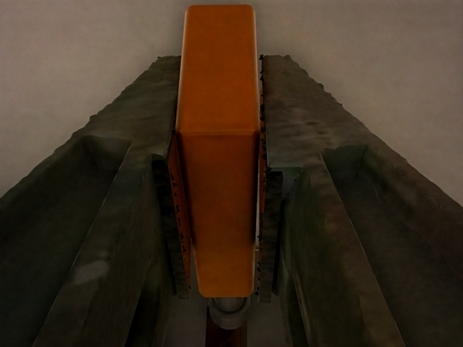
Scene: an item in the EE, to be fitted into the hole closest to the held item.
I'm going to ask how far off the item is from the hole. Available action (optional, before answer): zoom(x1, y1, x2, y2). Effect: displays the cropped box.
zoom(130, 167, 310, 347)
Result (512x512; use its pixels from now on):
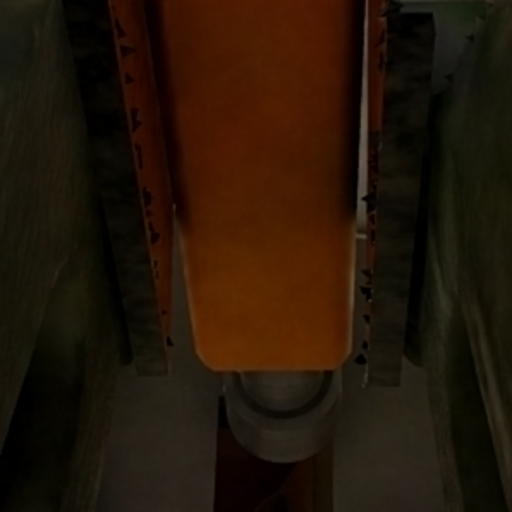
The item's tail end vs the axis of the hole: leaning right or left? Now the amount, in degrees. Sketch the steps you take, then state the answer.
Leading end at (283, 410)
30 mm back along its center line: (274, 196)
If it were straight, that would be at (418, 190)
The difference has a component of 140.3 px left
At about 17.53 px/mm, that's 140.3 / 17.53 = 8.0 mm
Its tail end leans asin(8.0 / 30) = 15° that way, so its leading end points right
Answer: 15 deg left
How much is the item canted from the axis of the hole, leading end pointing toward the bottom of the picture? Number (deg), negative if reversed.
-2
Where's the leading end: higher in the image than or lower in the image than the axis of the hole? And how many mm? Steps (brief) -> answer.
Leading end at (283, 410), hole at (275, 459)
Gap along the axis ≈ 12.8 mm
Pushed straight in, it lands at (242, 478)
Its miss has a component of 23.0 px toward the bottom of the picture
Scale that way ≈ 12.42 px/mm
Offset = 23.0 / 12.42 = 1.9 mm
Answer: 1.9 mm lower
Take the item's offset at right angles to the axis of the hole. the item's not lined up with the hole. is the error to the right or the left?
to the left
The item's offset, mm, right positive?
-2.6 mm
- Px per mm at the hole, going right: 12.5
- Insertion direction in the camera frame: [-0.25, 0.61, 0.76]
